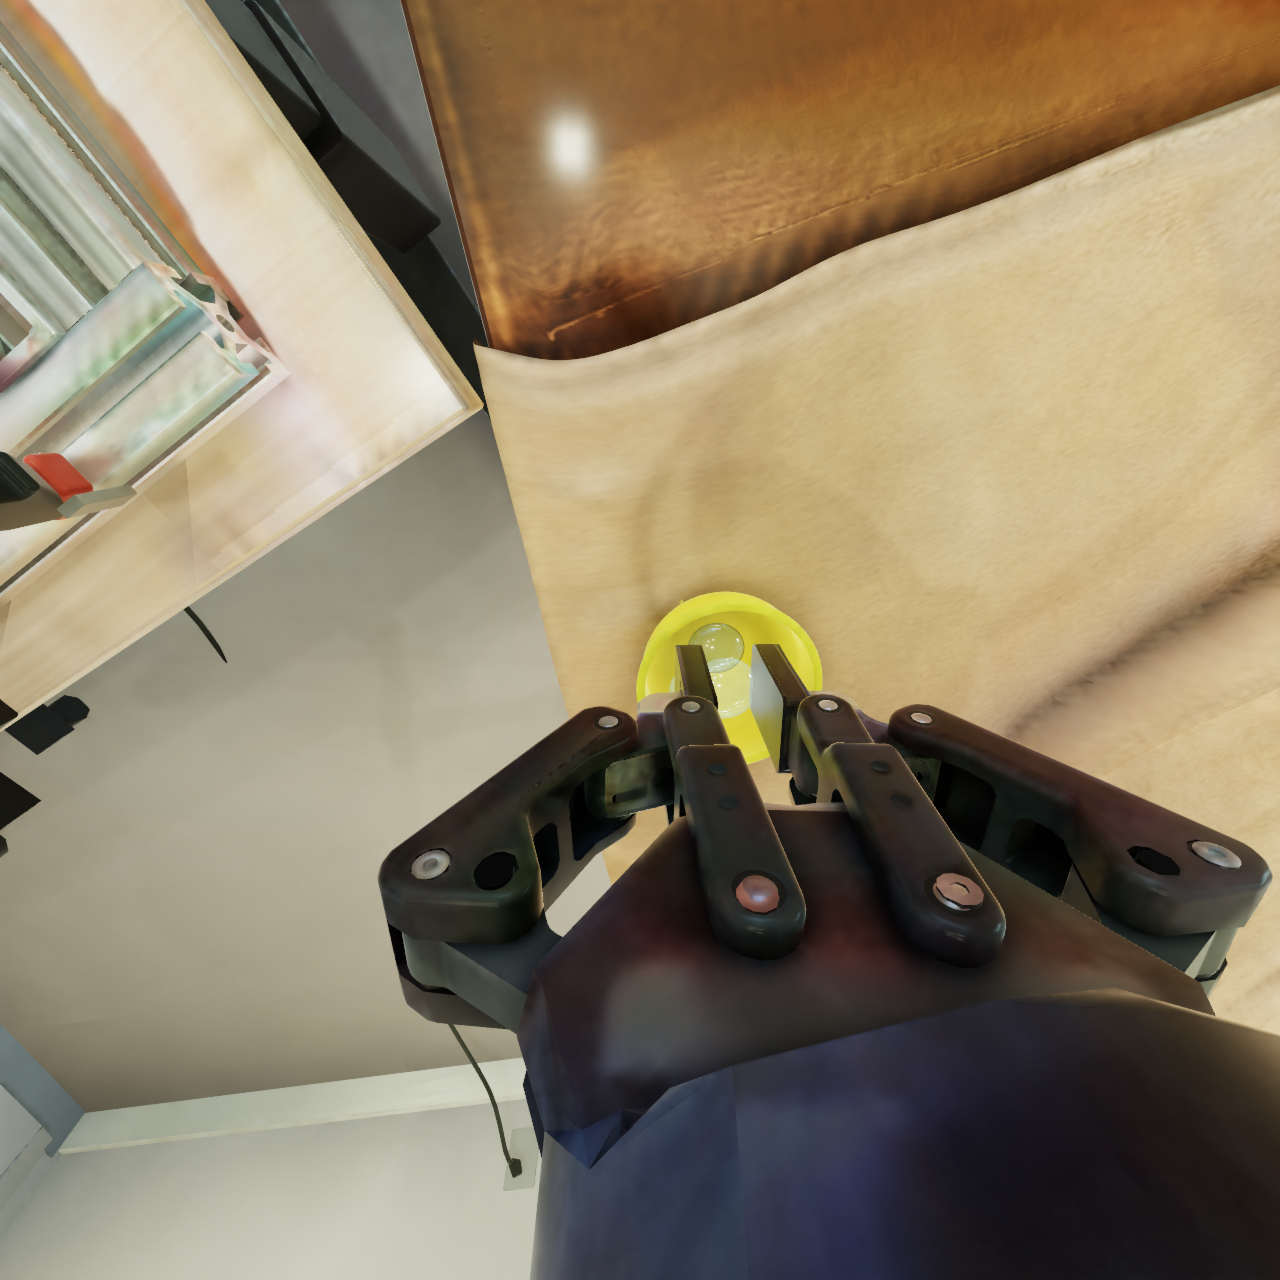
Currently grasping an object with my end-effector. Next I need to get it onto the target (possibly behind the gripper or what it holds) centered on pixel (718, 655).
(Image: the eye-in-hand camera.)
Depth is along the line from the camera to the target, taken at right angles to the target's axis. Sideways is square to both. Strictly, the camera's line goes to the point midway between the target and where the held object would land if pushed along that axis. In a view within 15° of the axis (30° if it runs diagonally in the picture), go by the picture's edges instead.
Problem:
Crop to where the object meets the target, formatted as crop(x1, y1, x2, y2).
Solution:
crop(660, 590, 810, 740)
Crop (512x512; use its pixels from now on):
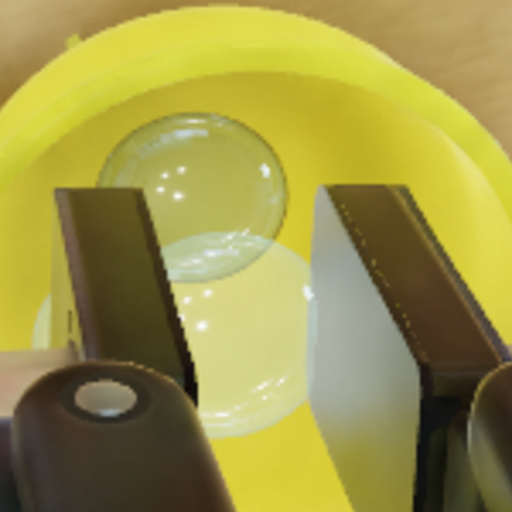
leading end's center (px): (215, 322)
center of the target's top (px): (199, 223)
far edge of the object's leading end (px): (247, 411)
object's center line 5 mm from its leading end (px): (224, 349)
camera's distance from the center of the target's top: 20.4 cm
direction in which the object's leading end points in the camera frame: [-0.03, -0.40, 0.92]
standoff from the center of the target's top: 25.6 mm
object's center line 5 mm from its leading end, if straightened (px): (224, 349)
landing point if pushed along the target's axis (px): (175, 206)
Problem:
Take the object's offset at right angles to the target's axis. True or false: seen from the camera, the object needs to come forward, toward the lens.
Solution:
False
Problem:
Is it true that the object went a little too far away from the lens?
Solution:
No
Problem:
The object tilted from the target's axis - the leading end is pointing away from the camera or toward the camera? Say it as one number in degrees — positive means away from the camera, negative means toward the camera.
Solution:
0
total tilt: 0 degrees
